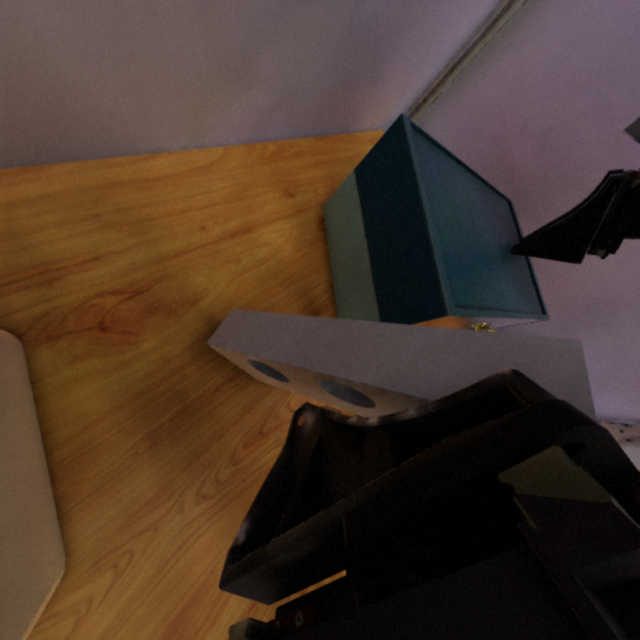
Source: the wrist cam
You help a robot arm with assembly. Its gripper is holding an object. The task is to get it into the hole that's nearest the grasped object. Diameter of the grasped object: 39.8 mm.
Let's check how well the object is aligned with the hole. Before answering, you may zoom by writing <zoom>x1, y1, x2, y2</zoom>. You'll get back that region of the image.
<zoom>290, 320, 410, 440</zoom>
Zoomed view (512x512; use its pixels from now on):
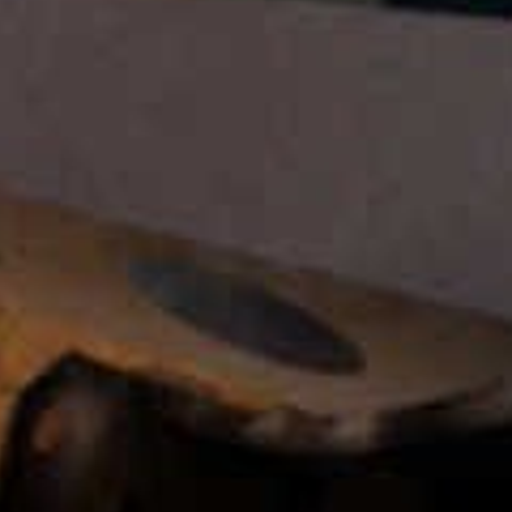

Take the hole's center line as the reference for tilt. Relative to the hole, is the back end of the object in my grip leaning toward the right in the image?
No

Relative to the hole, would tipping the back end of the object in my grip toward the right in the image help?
Yes

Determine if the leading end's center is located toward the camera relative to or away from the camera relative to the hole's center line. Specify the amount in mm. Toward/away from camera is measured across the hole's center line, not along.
Can't tell exactly from this view: somewhere between 12.0 mm toward and 0.0 mm. I'd look again from closer, or from another side.

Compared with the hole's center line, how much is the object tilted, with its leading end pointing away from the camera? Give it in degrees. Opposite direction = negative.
-4

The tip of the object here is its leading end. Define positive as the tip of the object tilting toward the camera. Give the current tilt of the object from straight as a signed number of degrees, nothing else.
4

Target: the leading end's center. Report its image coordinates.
[211, 385]

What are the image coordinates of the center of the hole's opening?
[238, 318]

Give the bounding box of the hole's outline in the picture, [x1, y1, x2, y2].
[120, 256, 367, 376]

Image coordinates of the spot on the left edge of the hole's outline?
[119, 268]

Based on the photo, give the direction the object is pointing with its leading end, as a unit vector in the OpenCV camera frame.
[0.52, -0.77, 0.37]

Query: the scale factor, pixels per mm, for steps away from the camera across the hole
1.5

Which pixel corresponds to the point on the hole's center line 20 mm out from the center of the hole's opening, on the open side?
[193, 446]

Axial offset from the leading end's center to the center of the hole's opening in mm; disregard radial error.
11.7 mm

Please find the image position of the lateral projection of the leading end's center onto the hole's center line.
[213, 391]

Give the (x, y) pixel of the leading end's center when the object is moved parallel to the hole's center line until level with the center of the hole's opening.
[237, 311]
